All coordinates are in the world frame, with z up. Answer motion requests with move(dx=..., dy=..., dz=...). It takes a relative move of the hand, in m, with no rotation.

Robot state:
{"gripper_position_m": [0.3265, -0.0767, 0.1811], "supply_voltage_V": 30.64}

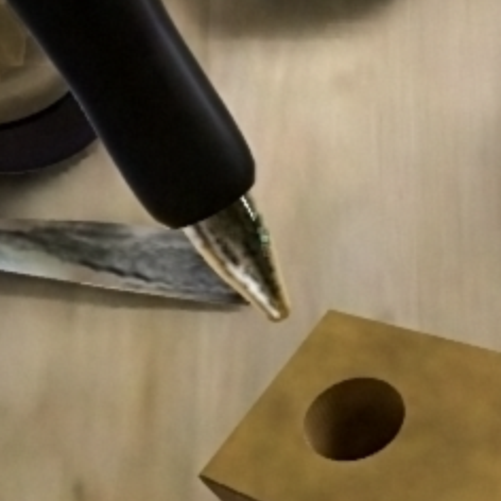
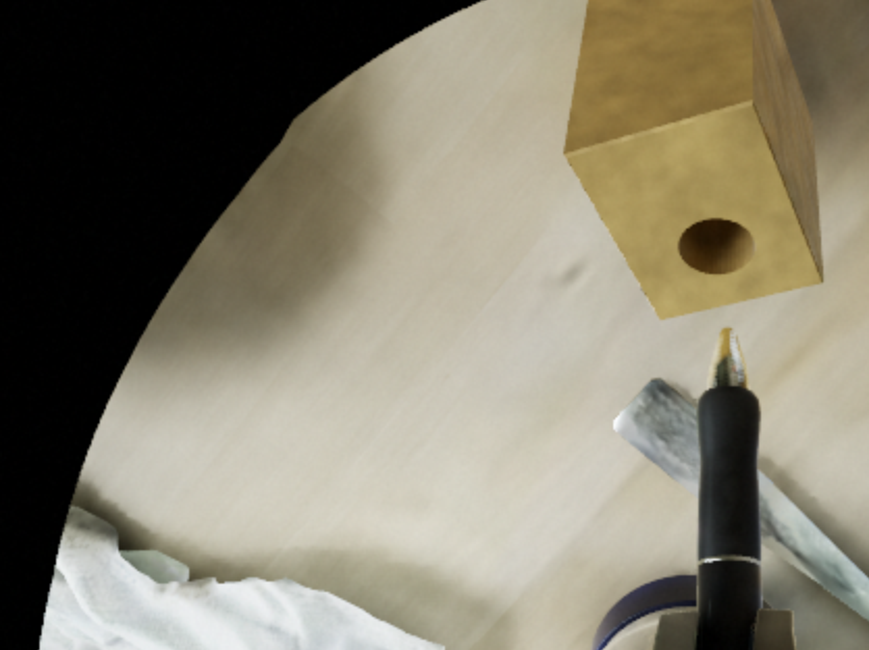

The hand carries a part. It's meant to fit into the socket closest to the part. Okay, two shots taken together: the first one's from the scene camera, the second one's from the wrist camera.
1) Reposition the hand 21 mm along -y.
move(dx=0.0000, dy=-0.0210, dz=0.0000)
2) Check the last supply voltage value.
30.64 V
